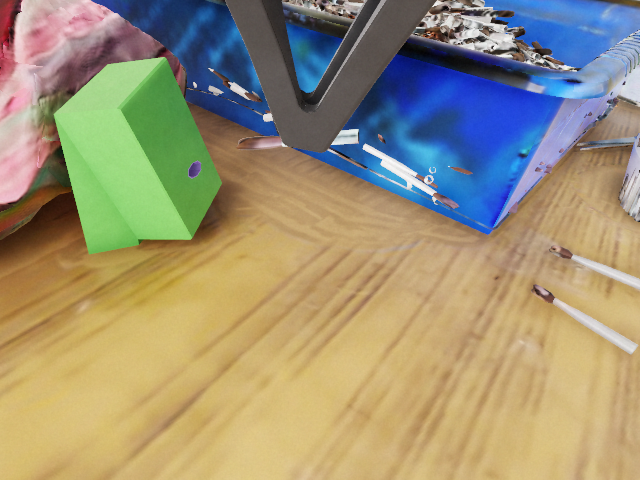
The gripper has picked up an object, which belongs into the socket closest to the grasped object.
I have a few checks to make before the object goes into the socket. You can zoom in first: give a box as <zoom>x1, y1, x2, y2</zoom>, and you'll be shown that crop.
<zoom>150, 60, 320, 230</zoom>
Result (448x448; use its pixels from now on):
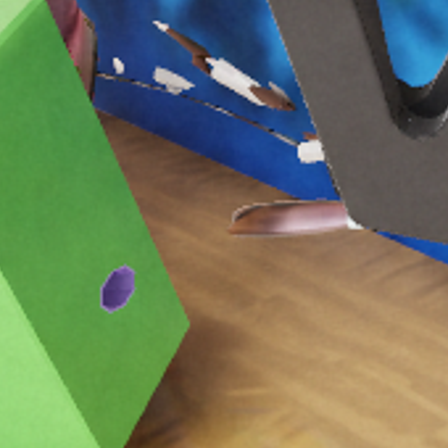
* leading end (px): (227, 221)
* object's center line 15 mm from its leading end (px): (339, 214)
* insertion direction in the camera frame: [-0.96, 0.00, 0.29]
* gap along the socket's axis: 0.0168 m
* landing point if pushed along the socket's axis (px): (113, 228)

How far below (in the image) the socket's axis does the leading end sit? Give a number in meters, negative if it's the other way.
-0.0079

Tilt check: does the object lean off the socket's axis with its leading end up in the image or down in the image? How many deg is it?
0°
